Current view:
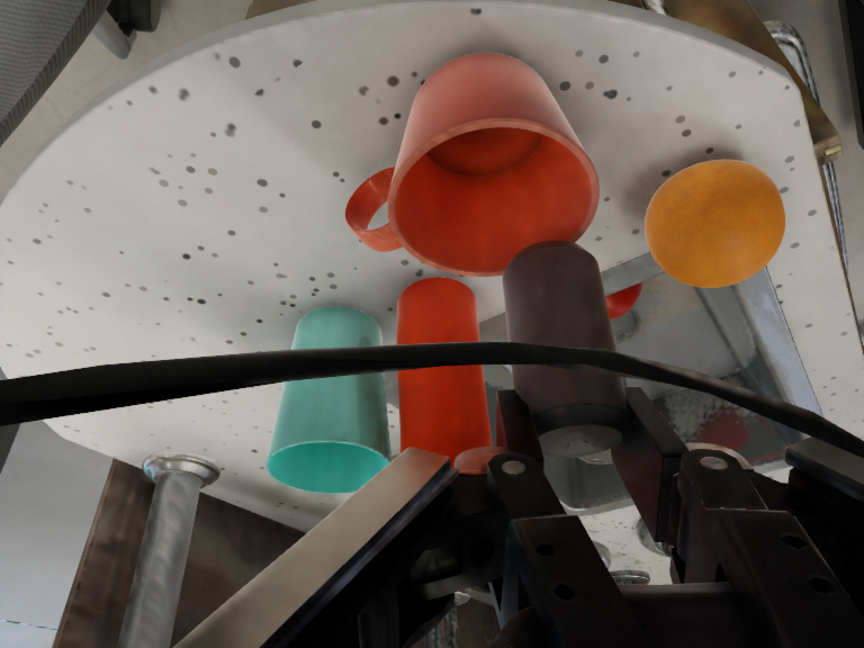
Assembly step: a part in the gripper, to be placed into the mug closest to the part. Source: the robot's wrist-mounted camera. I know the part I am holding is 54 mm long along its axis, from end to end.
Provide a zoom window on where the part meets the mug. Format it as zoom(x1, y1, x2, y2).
zoom(260, 70, 740, 550)
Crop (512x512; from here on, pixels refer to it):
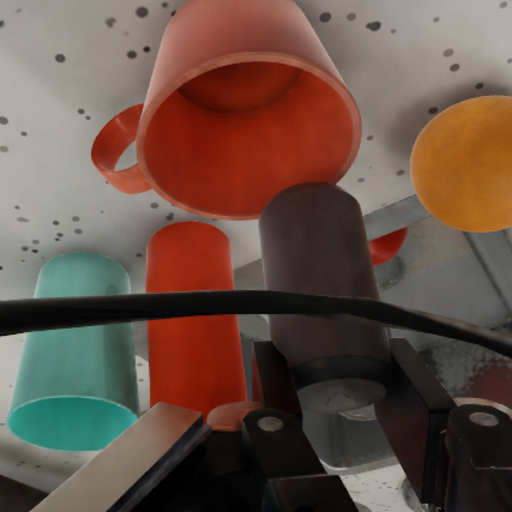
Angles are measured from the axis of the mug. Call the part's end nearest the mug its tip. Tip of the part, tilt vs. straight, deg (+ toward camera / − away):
5.7°
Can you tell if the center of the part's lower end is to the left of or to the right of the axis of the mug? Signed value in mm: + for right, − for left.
+13
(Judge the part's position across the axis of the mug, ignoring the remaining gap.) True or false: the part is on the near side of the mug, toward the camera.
False
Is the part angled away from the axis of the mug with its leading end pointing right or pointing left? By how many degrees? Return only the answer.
1.1° right
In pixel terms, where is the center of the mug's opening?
(248, 148)
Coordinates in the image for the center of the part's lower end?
(307, 208)
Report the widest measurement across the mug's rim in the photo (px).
210
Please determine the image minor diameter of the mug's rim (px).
153
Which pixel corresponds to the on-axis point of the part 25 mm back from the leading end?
(320, 287)
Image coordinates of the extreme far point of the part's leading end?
(310, 232)
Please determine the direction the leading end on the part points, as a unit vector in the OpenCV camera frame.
[-0.03, -0.85, 0.52]
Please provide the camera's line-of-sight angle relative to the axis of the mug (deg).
43.1
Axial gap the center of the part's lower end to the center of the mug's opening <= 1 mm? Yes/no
No
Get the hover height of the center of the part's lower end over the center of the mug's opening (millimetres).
7
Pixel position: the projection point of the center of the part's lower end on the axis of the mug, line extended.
(250, 166)
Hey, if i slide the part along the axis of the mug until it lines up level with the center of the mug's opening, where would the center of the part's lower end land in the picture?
(304, 190)
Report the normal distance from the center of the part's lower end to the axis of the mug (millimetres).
23
